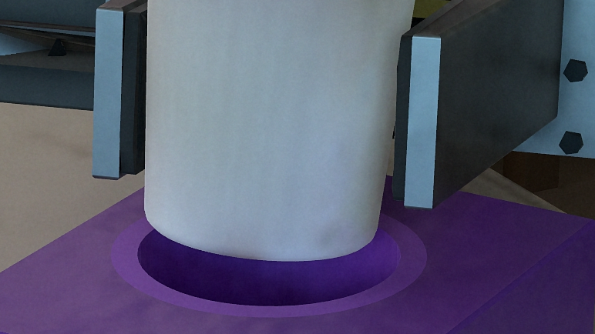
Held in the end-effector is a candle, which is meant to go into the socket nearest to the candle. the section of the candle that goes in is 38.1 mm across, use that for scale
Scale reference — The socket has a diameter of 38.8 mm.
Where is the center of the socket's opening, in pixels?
x=269, y=252
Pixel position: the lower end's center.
x=259, y=230
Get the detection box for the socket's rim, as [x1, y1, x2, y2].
[137, 203, 399, 306]
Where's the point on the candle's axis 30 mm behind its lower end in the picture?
x=277, y=31
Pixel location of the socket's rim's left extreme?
x=137, y=251
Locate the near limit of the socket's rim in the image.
x=268, y=306
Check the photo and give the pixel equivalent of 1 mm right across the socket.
6.8
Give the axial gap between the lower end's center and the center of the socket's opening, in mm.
4.1 mm
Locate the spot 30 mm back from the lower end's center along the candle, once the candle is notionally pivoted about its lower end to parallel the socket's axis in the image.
x=260, y=37
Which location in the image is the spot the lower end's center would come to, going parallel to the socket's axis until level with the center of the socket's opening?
x=259, y=256
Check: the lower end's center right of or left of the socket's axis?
left
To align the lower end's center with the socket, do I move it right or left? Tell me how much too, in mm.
right, 1.4 mm
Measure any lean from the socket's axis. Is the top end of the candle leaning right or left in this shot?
Right.
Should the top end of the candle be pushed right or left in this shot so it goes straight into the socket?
Left.
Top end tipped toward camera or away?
away
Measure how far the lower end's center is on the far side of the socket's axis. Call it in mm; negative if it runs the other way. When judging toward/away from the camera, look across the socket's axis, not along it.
-1.3
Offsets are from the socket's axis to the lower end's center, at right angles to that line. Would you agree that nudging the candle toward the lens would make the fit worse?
Yes
